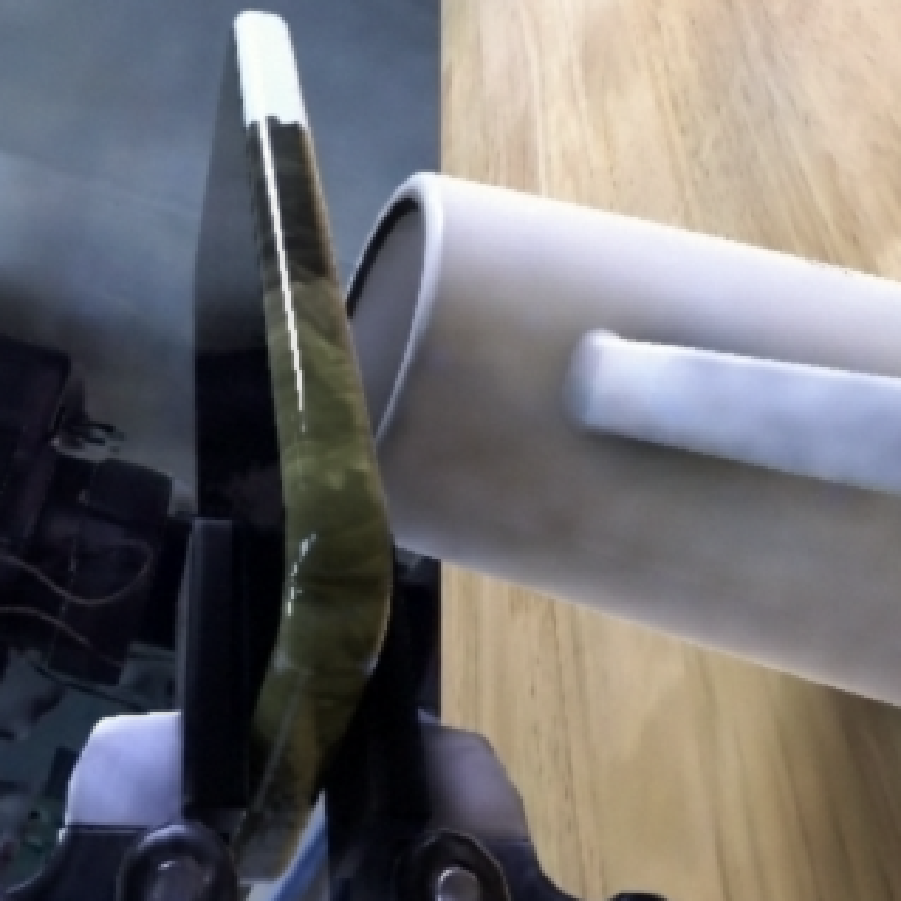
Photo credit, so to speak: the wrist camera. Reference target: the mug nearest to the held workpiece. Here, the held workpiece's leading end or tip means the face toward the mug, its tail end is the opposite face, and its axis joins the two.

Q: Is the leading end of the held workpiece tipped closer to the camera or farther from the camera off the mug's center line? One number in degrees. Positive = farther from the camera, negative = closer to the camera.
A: 2

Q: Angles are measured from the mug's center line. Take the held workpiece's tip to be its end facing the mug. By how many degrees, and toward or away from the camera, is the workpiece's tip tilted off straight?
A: 2 degrees, away from the camera.

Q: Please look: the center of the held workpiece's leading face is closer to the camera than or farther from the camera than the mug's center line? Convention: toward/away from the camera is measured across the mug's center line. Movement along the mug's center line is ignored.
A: Closer

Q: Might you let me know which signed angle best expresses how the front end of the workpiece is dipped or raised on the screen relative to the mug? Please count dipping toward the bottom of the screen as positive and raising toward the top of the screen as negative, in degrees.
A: -11°

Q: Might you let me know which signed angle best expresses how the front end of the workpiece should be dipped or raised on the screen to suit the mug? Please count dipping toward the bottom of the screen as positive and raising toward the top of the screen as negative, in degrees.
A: +11°
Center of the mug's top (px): (363, 343)
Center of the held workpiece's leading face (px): (289, 360)
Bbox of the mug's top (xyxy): [308, 171, 432, 517]
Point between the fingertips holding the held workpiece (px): (283, 563)
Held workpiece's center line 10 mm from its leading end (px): (233, 356)
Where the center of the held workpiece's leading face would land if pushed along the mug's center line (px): (368, 382)
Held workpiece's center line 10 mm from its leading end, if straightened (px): (234, 345)
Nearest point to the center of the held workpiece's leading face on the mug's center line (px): (289, 322)
